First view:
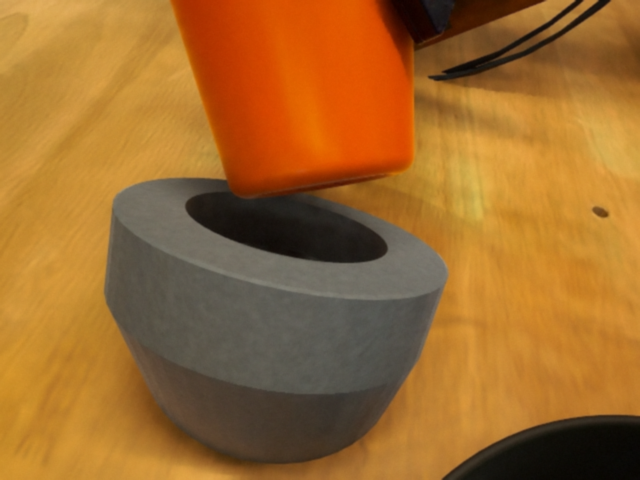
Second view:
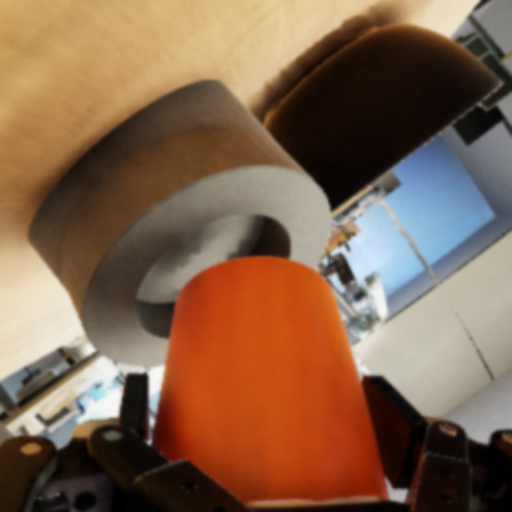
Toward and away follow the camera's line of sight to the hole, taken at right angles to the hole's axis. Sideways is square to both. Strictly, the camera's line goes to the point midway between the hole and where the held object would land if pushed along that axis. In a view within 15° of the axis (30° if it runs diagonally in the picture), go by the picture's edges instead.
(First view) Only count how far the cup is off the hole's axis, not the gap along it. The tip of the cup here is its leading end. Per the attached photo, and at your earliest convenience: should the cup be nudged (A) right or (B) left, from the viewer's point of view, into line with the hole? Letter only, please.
B
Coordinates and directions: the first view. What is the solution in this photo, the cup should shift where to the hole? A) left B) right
A
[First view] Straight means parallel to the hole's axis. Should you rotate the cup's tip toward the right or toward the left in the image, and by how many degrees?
Toward the left, 22.5°
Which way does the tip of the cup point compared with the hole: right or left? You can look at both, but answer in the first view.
Right
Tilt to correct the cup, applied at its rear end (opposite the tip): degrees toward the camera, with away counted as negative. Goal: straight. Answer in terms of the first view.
13.0°
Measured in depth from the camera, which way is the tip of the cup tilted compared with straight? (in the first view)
Toward the camera
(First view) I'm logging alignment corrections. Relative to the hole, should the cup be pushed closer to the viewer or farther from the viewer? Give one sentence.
It should be pushed farther from the viewer.
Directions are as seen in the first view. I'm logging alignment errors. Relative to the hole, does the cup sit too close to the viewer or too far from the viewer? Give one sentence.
It sits too close to the viewer.
